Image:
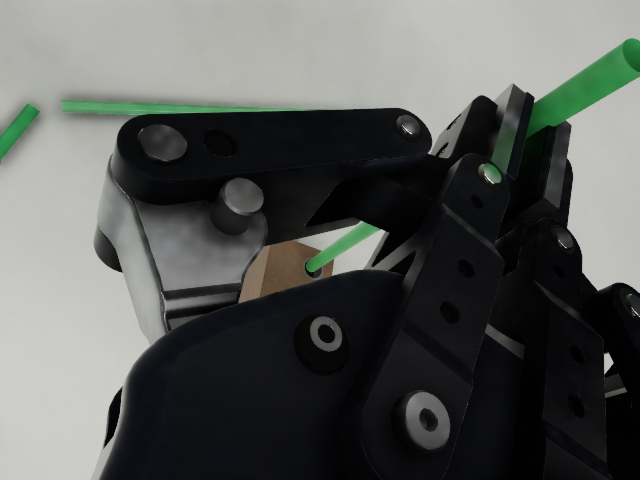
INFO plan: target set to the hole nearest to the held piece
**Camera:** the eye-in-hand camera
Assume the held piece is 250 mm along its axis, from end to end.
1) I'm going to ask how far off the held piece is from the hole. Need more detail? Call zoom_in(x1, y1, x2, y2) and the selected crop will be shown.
zoom_in(260, 210, 360, 310)
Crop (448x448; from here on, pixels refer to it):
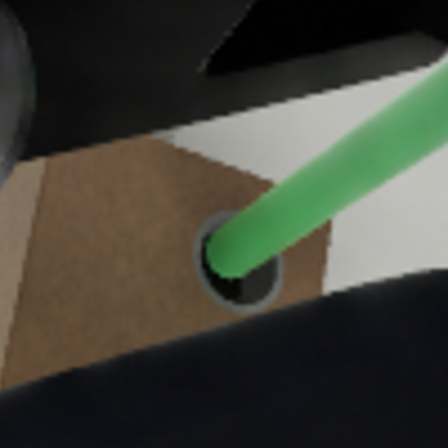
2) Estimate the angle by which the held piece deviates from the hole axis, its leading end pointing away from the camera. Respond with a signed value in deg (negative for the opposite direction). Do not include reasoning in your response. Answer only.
15
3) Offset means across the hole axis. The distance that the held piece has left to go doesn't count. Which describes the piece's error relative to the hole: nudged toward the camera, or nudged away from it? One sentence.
It's nudged toward the camera.
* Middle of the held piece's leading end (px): [230, 252]
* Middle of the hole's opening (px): [239, 261]
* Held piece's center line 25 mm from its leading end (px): [278, 222]
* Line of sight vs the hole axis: 33°
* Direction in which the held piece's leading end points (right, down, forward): [-0.28, 0.22, 0.93]
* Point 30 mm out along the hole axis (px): [346, 216]
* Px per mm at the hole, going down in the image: 6.6
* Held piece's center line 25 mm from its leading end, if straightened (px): [318, 214]
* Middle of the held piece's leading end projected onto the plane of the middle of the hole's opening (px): [222, 256]
